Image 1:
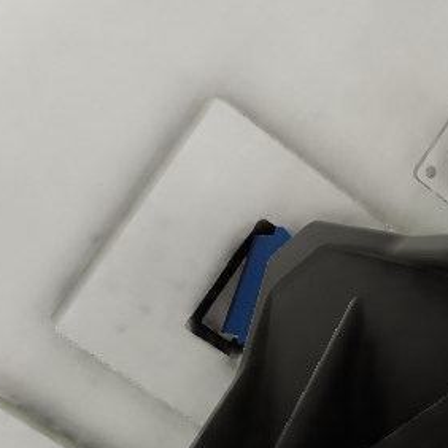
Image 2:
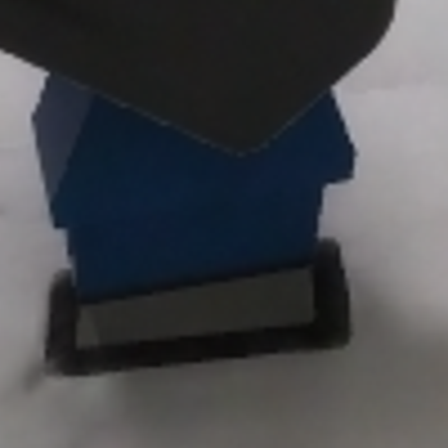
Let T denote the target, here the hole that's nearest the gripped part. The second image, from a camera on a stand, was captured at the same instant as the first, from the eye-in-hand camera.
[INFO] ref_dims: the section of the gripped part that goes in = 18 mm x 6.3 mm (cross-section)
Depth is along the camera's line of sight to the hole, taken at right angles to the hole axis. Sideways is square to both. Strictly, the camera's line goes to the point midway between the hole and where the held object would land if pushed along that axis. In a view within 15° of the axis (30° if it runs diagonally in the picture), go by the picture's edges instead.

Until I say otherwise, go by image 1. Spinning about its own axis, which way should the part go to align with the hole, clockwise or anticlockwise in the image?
It should go clockwise.

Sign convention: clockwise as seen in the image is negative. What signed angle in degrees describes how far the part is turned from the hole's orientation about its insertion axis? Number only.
13

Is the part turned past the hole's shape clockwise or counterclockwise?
counterclockwise

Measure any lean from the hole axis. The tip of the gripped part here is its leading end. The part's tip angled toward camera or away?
toward

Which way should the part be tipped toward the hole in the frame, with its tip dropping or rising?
rising

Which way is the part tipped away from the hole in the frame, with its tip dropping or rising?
dropping
